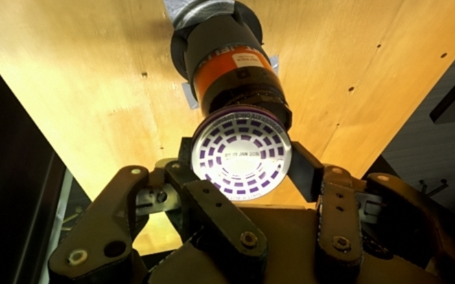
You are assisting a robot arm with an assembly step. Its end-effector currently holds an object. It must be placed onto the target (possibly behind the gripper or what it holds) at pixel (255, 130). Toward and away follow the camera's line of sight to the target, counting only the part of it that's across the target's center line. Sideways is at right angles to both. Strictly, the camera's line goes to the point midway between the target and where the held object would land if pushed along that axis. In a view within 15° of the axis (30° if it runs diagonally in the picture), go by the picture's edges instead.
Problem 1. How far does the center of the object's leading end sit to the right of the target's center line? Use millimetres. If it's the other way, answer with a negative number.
-16.3
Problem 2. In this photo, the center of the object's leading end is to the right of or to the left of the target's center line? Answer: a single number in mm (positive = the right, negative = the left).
-16.3
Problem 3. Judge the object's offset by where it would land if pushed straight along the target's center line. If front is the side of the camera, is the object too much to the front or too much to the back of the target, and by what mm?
Too much to the front, 15.5 mm.
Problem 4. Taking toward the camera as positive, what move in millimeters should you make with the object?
-15.5 mm
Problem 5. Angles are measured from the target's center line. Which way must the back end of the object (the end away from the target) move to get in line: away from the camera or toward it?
Away from the camera
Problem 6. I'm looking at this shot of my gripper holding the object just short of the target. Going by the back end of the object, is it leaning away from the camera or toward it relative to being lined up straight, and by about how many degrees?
Toward the camera, 27°
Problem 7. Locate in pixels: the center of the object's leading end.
(239, 152)
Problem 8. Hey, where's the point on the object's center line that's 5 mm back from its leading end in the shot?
(240, 155)
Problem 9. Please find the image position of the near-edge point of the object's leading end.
(219, 109)
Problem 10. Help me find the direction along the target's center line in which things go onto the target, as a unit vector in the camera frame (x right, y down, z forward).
[-0.17, -0.69, 0.70]
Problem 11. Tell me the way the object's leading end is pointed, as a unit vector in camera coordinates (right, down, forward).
[0.00, -0.34, 0.94]
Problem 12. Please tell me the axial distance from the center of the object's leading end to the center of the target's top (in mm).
23.9
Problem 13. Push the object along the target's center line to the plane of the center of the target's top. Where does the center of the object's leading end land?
(229, 127)
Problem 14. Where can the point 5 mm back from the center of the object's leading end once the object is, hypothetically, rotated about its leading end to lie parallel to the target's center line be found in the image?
(241, 158)
